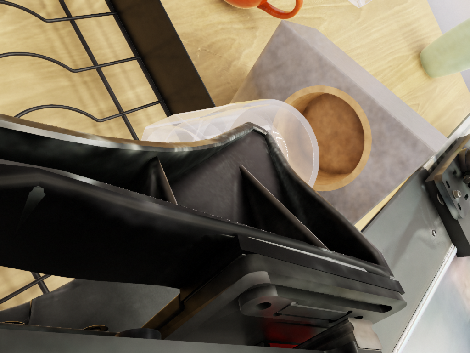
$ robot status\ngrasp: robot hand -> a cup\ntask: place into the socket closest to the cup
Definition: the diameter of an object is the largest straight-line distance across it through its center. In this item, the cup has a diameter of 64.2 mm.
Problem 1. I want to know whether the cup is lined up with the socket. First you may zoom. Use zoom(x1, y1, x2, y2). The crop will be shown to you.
zoom(190, 20, 410, 240)
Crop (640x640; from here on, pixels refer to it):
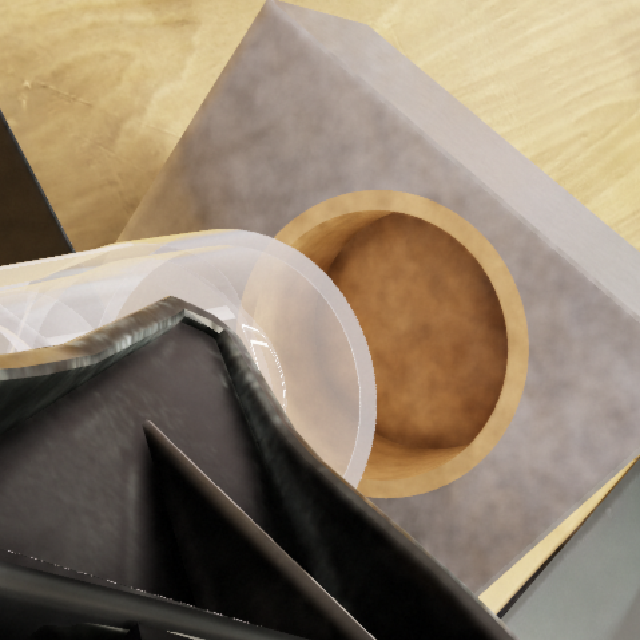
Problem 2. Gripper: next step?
Swing the cup's rear end 4° toward the bottom of the picture, pivoting on its leading end. Shift the cup 0.003 m nearer to the camera. Then guide it straight in.
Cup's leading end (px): (219, 399)
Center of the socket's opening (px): (370, 348)
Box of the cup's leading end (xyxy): [90, 230, 376, 562]
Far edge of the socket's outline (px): (258, 386)
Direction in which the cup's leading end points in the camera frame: [0.58, -0.13, 0.80]
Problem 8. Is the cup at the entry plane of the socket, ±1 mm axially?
No
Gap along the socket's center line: 0.066 m
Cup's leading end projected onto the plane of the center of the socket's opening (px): (359, 352)
